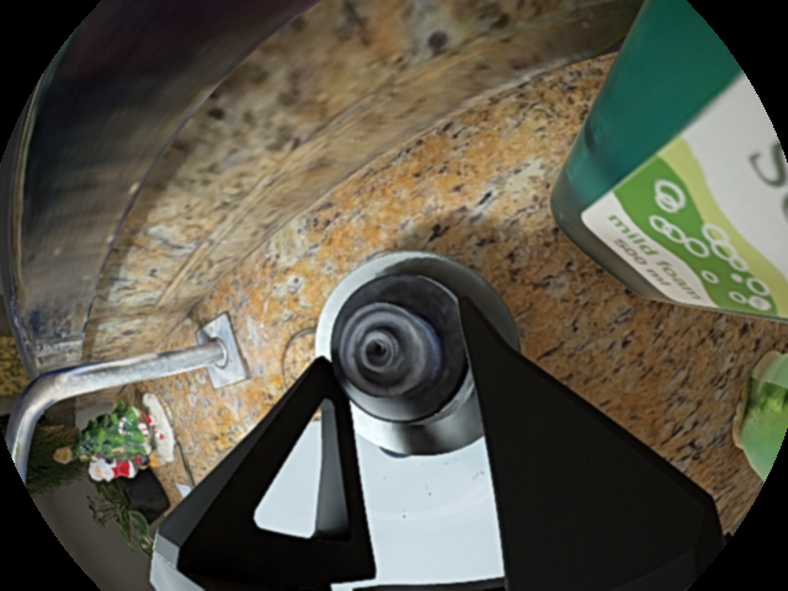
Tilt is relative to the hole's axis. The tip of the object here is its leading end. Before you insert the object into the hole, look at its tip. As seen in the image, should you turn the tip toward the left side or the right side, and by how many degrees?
The left side, 4 degrees
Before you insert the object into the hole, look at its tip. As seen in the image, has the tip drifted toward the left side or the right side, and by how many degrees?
The right side, 4 degrees
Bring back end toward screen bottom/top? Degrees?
Toward screen bottom, 10°
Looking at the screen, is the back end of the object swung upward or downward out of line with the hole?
upward
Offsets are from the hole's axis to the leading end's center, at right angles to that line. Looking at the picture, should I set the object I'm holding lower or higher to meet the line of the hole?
lower
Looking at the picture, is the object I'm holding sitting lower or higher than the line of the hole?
higher
